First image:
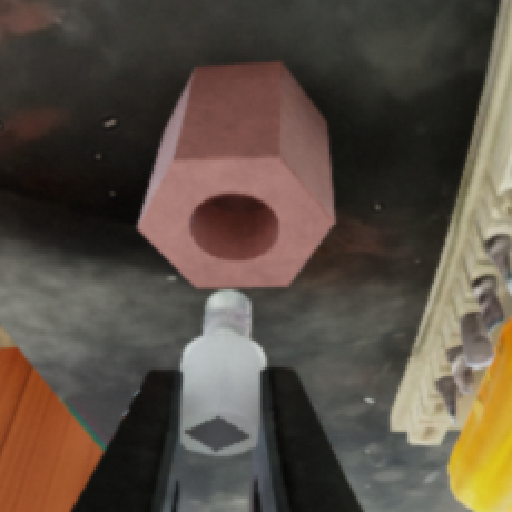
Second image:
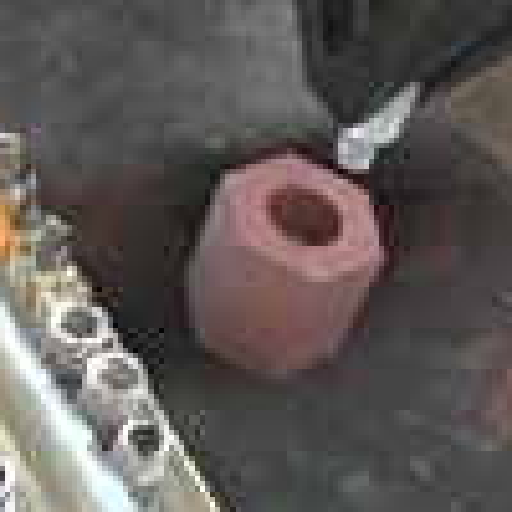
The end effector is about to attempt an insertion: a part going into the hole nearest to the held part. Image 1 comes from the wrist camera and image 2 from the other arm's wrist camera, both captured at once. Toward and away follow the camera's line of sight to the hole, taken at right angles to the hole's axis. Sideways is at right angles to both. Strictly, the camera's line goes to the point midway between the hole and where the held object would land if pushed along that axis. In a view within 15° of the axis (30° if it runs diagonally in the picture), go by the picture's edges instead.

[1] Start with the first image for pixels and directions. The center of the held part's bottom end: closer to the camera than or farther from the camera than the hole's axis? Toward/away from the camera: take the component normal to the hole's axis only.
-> closer
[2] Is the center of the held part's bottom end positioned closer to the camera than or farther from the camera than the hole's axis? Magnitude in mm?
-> closer, 6.0 mm
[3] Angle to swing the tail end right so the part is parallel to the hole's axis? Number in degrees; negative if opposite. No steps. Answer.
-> -1
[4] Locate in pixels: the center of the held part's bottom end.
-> (228, 304)
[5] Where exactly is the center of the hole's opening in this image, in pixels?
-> (234, 228)
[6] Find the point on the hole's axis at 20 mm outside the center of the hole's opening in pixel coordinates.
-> (225, 304)
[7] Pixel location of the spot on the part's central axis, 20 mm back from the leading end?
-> (219, 406)
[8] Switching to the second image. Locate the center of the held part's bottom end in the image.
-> (352, 158)
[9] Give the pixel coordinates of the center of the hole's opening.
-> (304, 215)
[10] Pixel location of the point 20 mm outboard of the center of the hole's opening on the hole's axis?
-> (331, 154)
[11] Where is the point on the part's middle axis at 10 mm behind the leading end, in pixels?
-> (366, 125)
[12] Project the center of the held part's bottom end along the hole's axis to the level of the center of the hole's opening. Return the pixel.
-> (316, 236)
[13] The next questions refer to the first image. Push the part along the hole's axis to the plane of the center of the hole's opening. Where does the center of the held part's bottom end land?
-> (239, 204)
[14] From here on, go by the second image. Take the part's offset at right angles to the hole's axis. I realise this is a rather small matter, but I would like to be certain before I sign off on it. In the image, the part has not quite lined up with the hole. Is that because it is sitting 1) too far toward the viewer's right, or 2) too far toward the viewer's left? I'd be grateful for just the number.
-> 1
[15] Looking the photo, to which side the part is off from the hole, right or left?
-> Right
